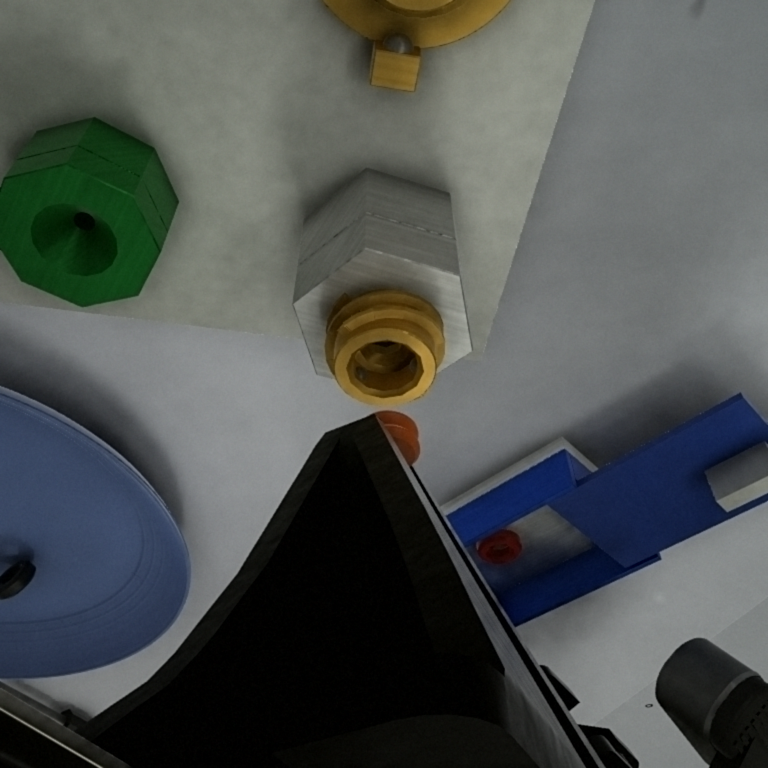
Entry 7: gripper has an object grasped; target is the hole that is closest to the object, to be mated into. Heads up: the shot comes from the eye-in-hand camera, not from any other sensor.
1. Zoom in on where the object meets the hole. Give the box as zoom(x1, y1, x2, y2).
zoom(280, 280, 480, 480)
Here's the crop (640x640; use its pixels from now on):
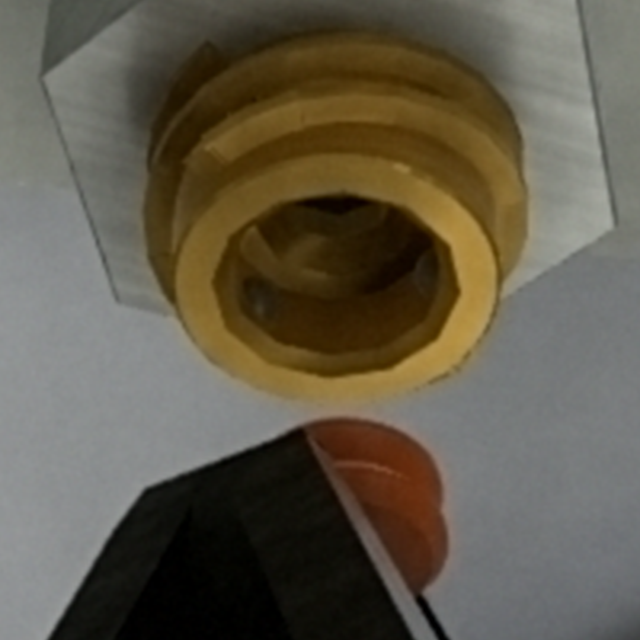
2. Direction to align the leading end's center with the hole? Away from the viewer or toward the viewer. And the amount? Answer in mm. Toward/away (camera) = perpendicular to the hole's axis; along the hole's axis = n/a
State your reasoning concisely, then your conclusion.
Leading end at (338, 479), hole at (336, 286)
Gap along the axis ≈ 11.4 mm
Pushed straight in, it lands at (337, 347)
Its miss has a component of 61.0 px away from the viewer
Scale that way ≈ 12.25 px/mm
Offset = 61.0 / 12.25 = 5.0 mm
So: 5.0 mm toward
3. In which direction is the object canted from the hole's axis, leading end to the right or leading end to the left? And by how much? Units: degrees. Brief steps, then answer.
Leading end at (338, 479)
10 mm back along its center line: (347, 604)
If it were straight, that would be at (339, 607)
The difference has a component of 8.4 px to the right
At about 18.02 px/mm, that's 8.4 / 18.02 = 0.5 mm
Its tail end leans asin(0.5 / 10) = 3° that way, so its leading end points to the left
So: 3 degrees left
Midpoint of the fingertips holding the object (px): (314, 536)
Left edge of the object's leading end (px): (235, 483)
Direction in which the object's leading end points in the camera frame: [-0.05, -0.65, 0.76]
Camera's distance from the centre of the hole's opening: 15.8 cm
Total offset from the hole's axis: 5.0 mm
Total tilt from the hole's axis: 3 degrees
